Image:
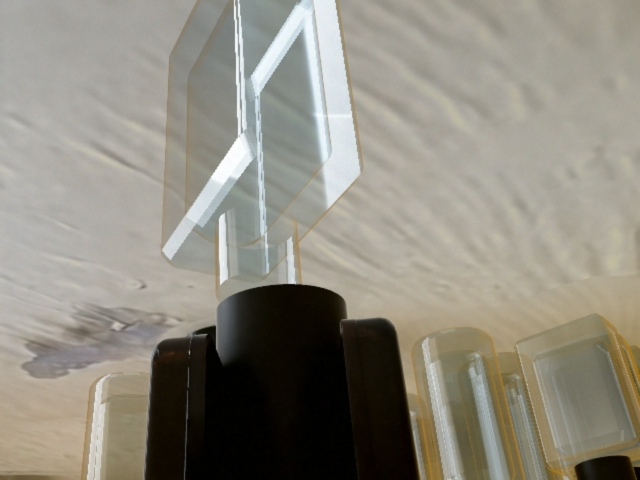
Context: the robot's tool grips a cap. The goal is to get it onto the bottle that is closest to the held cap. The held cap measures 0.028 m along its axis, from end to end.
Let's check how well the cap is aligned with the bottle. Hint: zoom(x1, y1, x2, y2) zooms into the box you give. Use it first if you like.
zoom(130, 190, 410, 470)
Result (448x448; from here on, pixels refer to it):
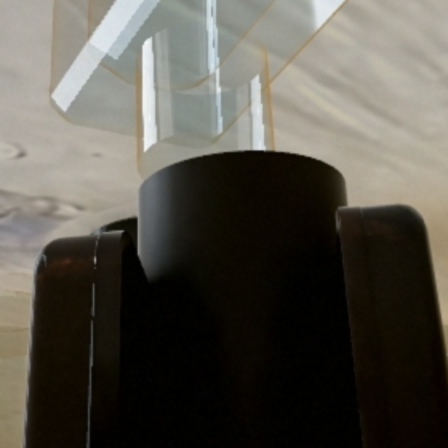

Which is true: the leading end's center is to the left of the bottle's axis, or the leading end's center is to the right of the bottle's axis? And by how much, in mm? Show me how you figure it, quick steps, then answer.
Leading end at (242, 193), bottle at (206, 165)
Gap along the axis ≈ 1.3 mm
Pushed straight on, it lands at (241, 180)
Its miss has a component of 33.8 px right
Scale that way ≈ 10.96 px/mm
Offset = 33.8 / 10.96 = 3.1 mm
So: 3.1 mm right

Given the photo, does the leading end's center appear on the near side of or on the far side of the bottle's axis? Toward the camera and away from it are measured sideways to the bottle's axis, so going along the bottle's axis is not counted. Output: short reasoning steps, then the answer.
Leading end at (242, 193), bottle at (206, 165)
Gap along the axis ≈ 1.3 mm
Pushed straight on, it lands at (241, 180)
Its miss has a component of 17.6 px to the far side
Scale that way ≈ 5.23 px/mm
Offset = 17.6 / 5.23 = 3.4 mm
So: Far side

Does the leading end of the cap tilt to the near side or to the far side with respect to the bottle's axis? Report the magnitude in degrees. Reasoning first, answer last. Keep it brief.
Leading end at (242, 193)
20 mm back along its center line: (254, 414)
If it were straight, that would be at (255, 409)
The difference has a component of 6.6 px to the far side
At about 3.62 px/mm, that's 6.6 / 3.62 = 1.8 mm
Its tail end leans asin(1.8 / 20) = 5° that way, so its leading end points to the near side
So: 5° to the near side

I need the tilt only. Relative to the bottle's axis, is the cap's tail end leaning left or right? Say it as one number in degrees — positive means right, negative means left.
0
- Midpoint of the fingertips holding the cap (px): (241, 269)
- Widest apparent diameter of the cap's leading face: 209 px
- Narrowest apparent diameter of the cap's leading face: 79 px
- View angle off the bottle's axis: 61°
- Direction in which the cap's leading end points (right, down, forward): [-0.07, -0.88, 0.46]
